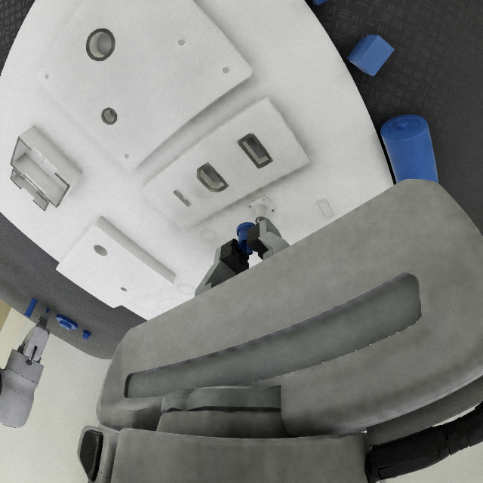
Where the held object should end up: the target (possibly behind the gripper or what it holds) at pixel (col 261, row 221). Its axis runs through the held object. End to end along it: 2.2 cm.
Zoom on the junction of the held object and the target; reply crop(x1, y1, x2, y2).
crop(200, 190, 300, 290)
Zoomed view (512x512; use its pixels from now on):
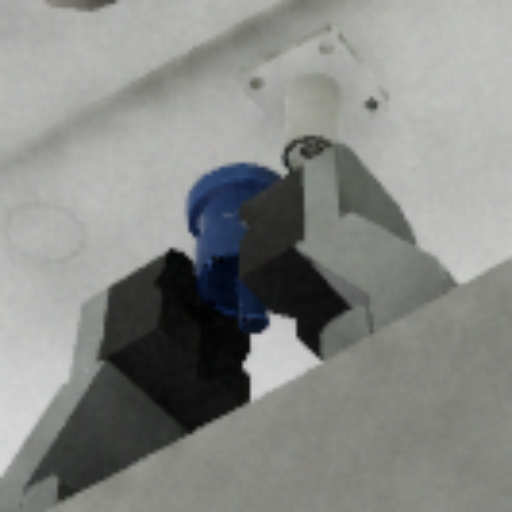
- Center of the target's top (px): (311, 161)
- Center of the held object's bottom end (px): (238, 201)
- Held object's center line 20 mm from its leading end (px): (253, 312)
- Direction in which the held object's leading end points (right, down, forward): [-0.07, -0.72, 0.69]
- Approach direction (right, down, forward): [0.08, -0.72, 0.69]
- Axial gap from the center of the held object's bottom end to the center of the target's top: 10.7 mm
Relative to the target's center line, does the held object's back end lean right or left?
Right
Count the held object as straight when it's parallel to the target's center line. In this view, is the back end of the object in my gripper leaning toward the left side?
No
